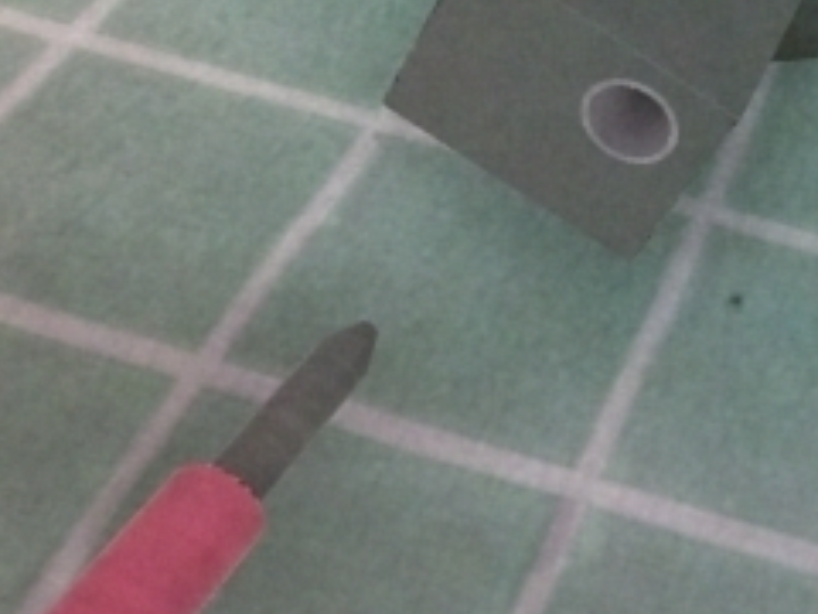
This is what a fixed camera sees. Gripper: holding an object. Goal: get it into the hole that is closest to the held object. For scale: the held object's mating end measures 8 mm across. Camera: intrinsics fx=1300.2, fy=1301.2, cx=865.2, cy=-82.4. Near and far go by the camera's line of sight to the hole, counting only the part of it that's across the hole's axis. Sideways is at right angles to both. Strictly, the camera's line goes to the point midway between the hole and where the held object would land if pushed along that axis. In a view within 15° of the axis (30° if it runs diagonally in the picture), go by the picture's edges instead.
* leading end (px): [368, 328]
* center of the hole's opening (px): [629, 121]
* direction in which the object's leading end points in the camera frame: [0.25, -0.40, 0.88]
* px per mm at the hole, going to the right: 9.1
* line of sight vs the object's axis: 54°
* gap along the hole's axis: 34.5 mm
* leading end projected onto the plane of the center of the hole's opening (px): [537, 104]
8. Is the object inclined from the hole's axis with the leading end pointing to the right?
yes
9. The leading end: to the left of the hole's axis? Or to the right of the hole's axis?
left
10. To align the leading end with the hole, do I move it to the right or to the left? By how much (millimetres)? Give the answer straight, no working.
right, 9.5 mm
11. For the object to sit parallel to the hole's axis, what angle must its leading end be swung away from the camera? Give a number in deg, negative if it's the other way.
-2
